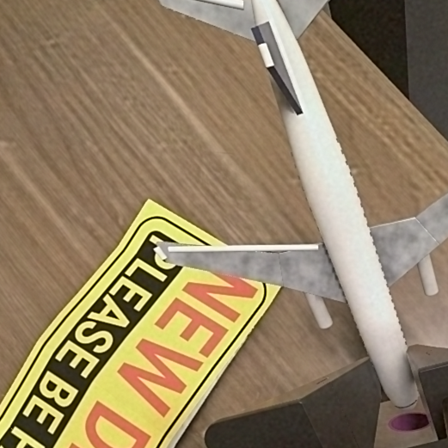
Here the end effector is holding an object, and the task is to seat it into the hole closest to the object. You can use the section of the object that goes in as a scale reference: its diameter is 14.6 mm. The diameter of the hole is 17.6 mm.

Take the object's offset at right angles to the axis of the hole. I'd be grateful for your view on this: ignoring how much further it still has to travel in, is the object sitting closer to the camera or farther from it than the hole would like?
farther

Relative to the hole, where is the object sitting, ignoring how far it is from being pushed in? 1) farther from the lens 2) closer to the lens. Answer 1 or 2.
1

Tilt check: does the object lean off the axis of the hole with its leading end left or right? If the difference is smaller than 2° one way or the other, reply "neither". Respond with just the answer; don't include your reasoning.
right

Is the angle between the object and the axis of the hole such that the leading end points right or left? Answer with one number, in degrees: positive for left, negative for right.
-11

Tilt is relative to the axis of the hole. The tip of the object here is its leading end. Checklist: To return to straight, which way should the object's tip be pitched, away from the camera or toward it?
The tip should be pitched 18° toward the camera.

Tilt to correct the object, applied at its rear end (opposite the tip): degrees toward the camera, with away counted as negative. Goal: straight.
-18°

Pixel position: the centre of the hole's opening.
[411, 421]

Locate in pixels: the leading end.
[409, 409]

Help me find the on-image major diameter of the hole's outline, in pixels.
40

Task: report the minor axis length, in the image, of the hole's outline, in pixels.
17

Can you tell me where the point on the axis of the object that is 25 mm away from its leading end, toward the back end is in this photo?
[392, 365]

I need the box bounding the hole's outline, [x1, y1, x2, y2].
[391, 413, 431, 430]

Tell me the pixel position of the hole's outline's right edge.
[431, 419]

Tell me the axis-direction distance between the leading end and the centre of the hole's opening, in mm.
4.1
